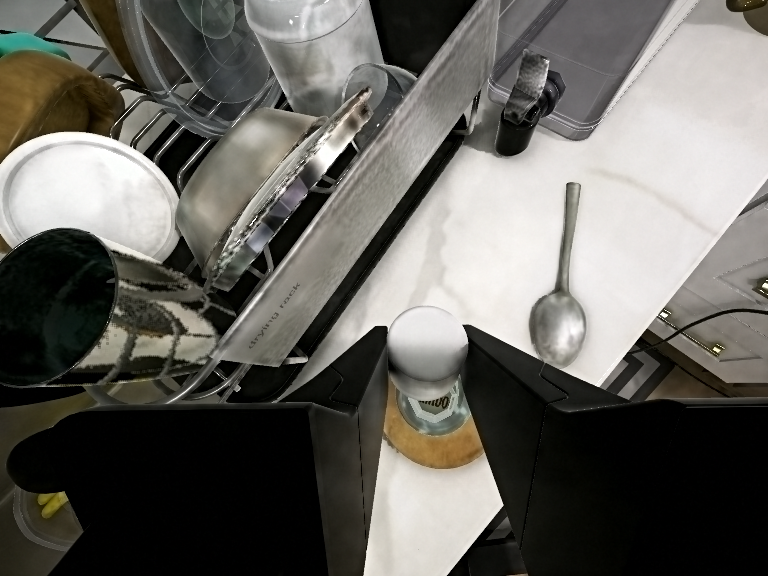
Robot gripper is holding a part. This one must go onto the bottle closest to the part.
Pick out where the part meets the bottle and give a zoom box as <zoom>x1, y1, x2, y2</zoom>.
<zoom>340, 300, 500, 460</zoom>
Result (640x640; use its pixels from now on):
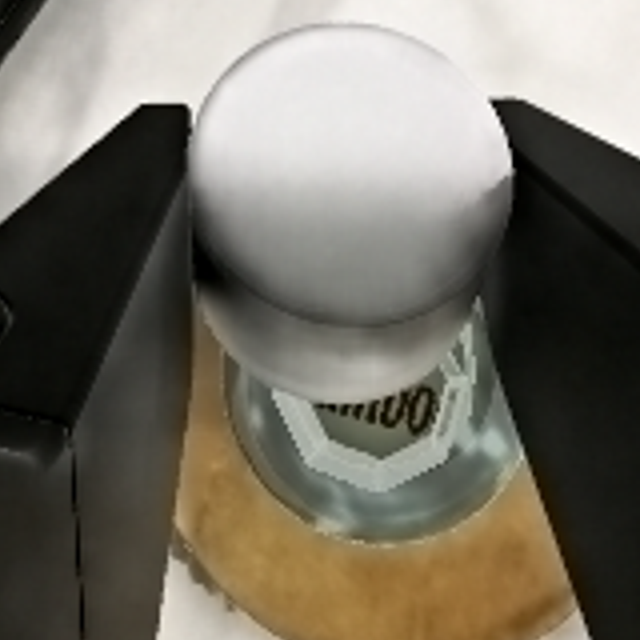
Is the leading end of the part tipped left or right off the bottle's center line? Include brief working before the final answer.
Leading end at (332, 261)
20 mm back along its center line: (348, 165)
If it were straight, that would be at (315, 245)
The difference has a component of 34.5 px right
At about 14.68 px/mm, that's 34.5 / 14.68 = 2.4 mm
Its rear end leans asin(2.4 / 20) = 7° that way, so its leading end points left
Answer: left
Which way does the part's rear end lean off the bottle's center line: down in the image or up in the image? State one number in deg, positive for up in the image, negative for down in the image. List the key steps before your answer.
Leading end at (332, 261)
20 mm back along its center line: (348, 165)
If it were straight, that would be at (315, 245)
The difference has a component of 81.2 px up in the image
At about 14.82 px/mm, that's 81.2 / 14.82 = 5.5 mm
Its rear end leans asin(5.5 / 20) = 16° that way, so its leading end points down in the image
Answer: 16
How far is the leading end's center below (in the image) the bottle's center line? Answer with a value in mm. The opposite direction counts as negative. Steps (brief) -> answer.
Leading end at (332, 261), bottle at (369, 389)
Gap along the axis ≈ 19.0 mm
Pushed straight on, it lands at (344, 272)
Its miss has a component of 116.8 px up in the image
Scale that way ≈ 11.02 px/mm
Offset = 116.8 / 11.02 = 10.6 mm
Answer: -10.6
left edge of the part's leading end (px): (192, 257)
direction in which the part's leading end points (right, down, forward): [0.05, 0.53, 0.85]
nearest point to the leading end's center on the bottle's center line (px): (361, 398)
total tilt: 17°
